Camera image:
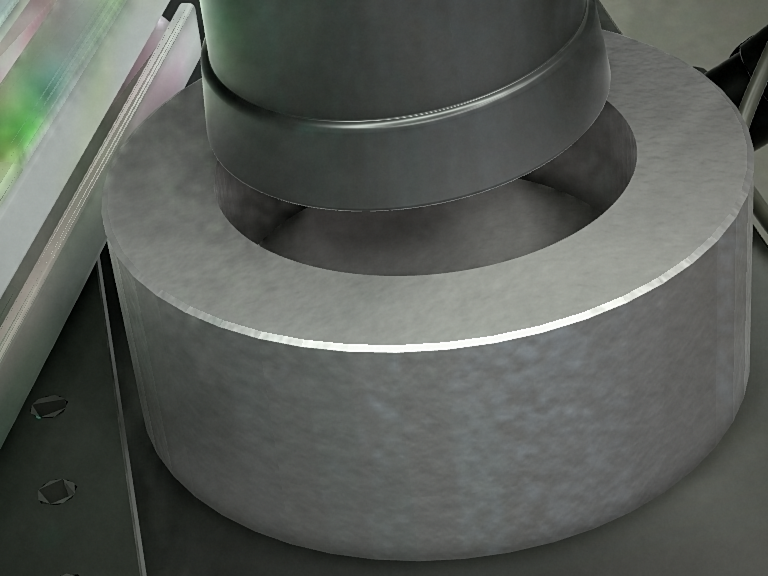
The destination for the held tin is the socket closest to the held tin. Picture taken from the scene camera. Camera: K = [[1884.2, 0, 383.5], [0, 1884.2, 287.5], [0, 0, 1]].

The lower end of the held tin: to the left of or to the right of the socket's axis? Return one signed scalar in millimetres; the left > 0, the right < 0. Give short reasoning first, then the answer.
Bottom at [407, 96], socket at [423, 156]
Gap along the axis ≈ 9.2 mm
Pushed straight in, it lands at [411, 139]
Its miss has a component of 10.6 px to the left
Scale that way ≈ 5.37 px/mm
Offset = 10.6 / 5.37 = 2.0 mm
Answer: 2.0
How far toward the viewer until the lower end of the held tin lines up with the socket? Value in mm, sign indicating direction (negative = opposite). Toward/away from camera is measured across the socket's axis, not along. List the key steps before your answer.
Bottom at [407, 96], socket at [423, 156]
Gap along the axis ≈ 9.2 mm
Pushed straight in, it lands at [411, 139]
Its miss has a component of 18.1 px away from the viewer
Scale that way ≈ 2.69 px/mm
Offset = 18.1 / 2.69 = 6.7 mm
Answer: 6.7
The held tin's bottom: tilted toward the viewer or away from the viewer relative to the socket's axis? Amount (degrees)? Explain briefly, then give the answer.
Bottom at [407, 96]
10 mm back along its center line: [399, 49]
If it were straight, that would be at [402, 48]
The difference has a component of 0.9 px toward the viewer
At about 2.51 px/mm, that's 0.9 / 2.51 = 0.4 mm
Its back end leans asin(0.4 / 10) = 2° that way, so its bottom points away from the viewer
Answer: 2° away
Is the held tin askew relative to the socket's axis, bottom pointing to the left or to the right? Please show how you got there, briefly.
Bottom at [407, 96]
10 mm back along its center line: [399, 49]
If it were straight, that would be at [402, 48]
The difference has a component of 3.2 px to the left
At about 5.5 px/mm, that's 3.2 / 5.5 = 0.6 mm
Its back end leans asin(0.6 / 10) = 3° that way, so its bottom points to the right
Answer: Right
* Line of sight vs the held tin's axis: 60°
